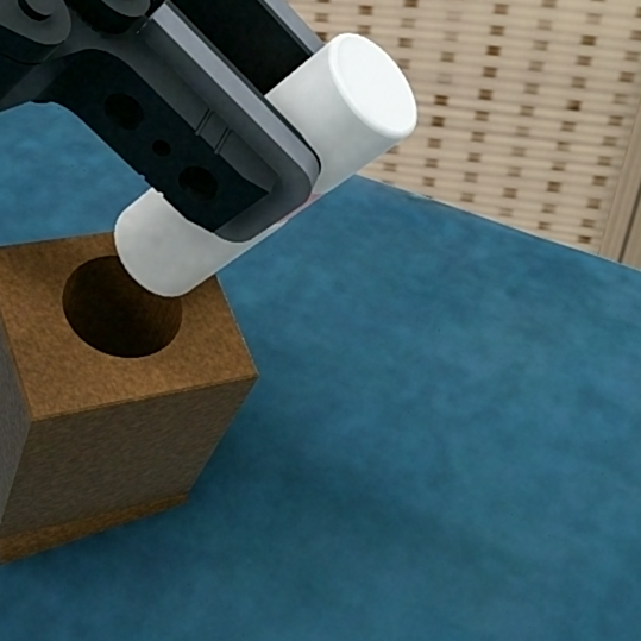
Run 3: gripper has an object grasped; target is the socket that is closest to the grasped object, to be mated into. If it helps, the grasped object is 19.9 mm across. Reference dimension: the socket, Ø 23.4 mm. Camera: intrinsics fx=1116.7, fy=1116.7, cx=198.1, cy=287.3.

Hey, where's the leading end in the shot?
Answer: [154, 252]
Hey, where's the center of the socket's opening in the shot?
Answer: [123, 305]
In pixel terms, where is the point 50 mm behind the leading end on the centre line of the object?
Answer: [333, 116]
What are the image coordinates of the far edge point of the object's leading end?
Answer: [166, 217]
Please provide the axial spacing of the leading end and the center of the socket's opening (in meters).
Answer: 0.004 m
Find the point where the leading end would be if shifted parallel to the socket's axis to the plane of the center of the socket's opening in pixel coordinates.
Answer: [149, 265]
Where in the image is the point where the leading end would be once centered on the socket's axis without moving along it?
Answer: [127, 292]
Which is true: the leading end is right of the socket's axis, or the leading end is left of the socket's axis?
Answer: right
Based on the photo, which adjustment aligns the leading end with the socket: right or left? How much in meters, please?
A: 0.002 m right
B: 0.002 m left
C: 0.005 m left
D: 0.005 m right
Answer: B
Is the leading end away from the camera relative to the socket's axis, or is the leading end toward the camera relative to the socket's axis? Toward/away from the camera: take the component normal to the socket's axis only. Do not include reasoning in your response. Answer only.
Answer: away
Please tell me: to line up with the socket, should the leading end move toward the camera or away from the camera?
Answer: toward
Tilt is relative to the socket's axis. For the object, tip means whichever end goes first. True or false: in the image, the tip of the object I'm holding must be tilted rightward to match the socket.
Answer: True
